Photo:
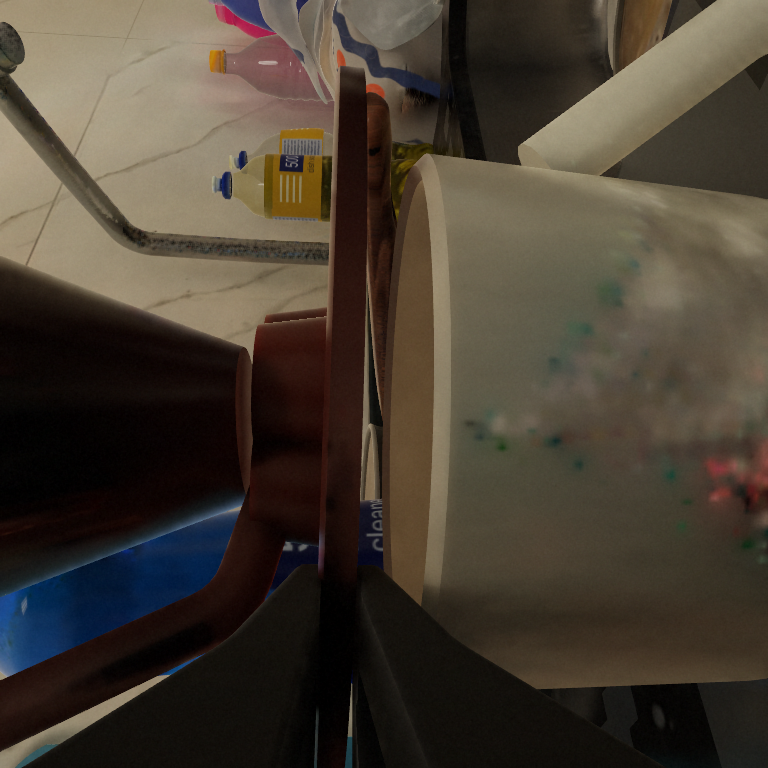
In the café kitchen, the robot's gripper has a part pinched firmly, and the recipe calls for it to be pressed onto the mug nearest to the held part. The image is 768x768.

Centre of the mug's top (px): (401, 419)
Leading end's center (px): (347, 420)
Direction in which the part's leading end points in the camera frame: [1.00, 0.03, 0.07]
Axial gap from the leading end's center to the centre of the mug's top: 8.3 mm
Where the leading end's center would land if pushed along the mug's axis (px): (388, 421)
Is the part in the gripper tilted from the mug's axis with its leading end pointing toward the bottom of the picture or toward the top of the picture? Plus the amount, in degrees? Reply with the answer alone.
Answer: 0°
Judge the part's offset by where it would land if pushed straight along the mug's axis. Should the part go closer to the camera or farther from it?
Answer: Closer
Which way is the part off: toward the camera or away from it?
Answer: Away from the camera, 27.7 mm.
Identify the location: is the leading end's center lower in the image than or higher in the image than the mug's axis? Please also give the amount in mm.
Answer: Lower, 0.5 mm
